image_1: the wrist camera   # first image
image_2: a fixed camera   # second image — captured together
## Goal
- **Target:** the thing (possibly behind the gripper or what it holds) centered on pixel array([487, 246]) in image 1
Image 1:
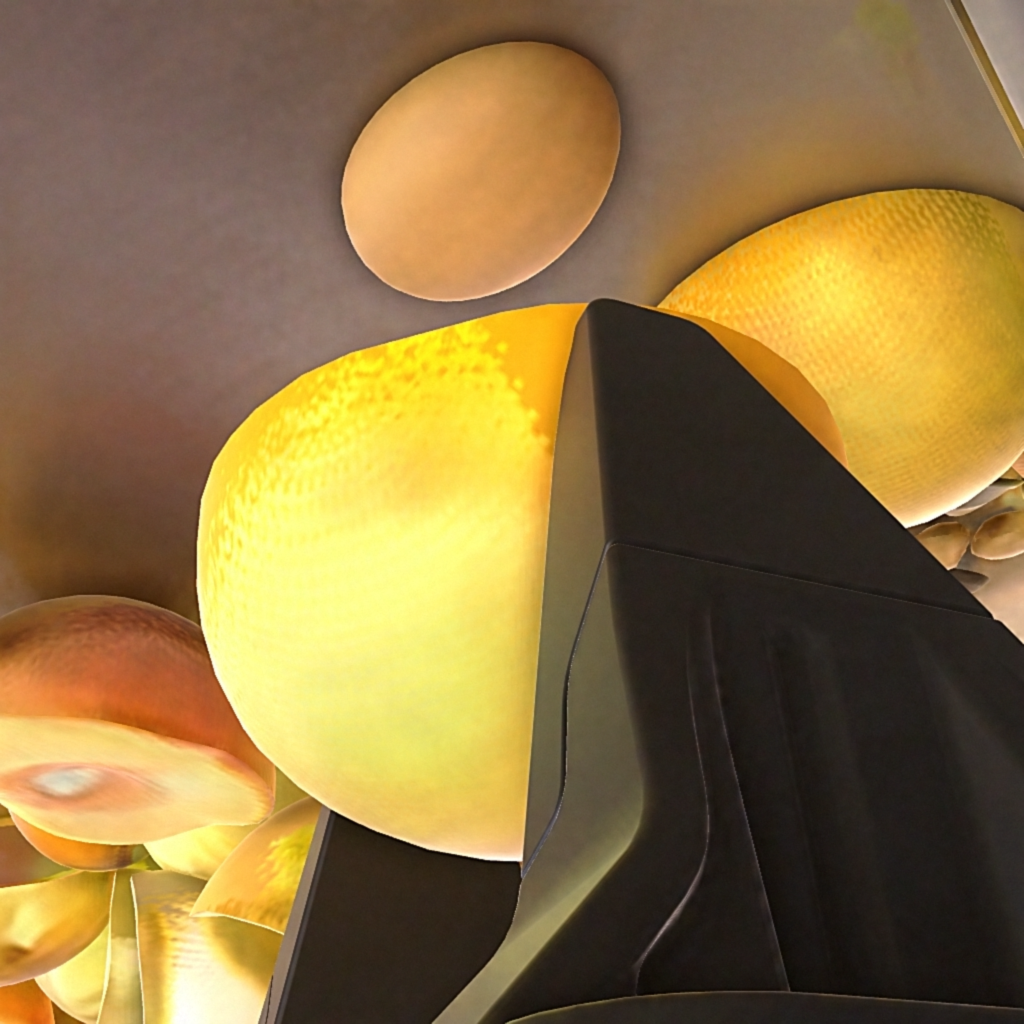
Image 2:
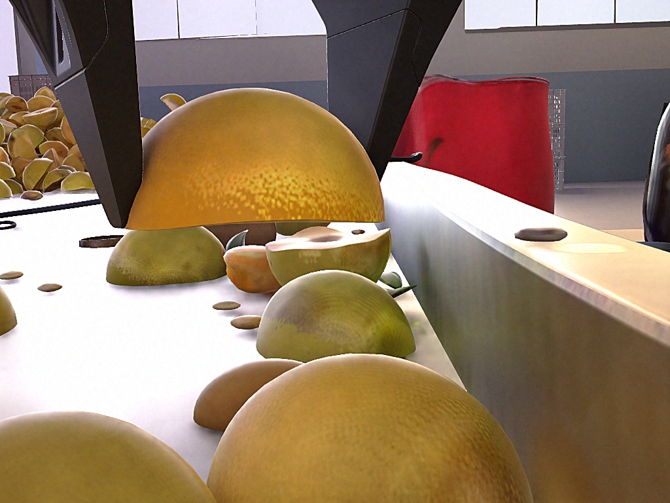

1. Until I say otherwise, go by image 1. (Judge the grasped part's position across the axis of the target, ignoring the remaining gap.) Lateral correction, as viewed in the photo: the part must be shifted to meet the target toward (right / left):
Left

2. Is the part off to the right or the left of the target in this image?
The right

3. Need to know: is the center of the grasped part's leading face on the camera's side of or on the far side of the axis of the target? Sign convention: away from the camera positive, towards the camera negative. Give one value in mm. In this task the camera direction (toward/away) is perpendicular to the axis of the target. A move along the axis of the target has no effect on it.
4.3

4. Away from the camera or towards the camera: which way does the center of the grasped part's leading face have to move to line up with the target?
towards

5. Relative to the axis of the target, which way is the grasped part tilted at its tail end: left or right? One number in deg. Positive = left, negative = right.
1

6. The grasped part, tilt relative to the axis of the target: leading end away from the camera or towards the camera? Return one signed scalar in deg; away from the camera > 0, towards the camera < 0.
4

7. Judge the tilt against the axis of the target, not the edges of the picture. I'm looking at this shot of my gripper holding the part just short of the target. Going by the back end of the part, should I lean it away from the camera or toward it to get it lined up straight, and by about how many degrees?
Away from the camera, 4°
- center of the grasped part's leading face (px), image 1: (526, 527)
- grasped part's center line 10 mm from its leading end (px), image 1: (534, 609)
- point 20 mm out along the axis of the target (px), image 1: (502, 380)
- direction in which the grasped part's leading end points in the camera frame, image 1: [-0.07, -0.79, 0.60]
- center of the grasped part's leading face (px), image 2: (252, 225)
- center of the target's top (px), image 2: (267, 362)
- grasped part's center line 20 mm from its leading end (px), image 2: (251, 143)
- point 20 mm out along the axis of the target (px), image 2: (263, 286)
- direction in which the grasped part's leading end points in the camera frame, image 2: [0.01, 1.00, 0.08]
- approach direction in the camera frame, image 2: [0.03, 0.99, 0.14]
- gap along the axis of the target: 36.2 mm
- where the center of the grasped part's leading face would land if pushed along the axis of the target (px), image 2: (259, 367)
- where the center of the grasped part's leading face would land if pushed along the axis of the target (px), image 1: (496, 271)

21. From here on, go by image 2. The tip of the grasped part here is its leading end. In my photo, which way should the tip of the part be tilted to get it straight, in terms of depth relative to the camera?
Away from the camera

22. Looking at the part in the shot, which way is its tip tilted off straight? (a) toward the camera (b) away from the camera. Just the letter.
a

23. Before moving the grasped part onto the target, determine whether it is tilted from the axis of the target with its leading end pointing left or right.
left
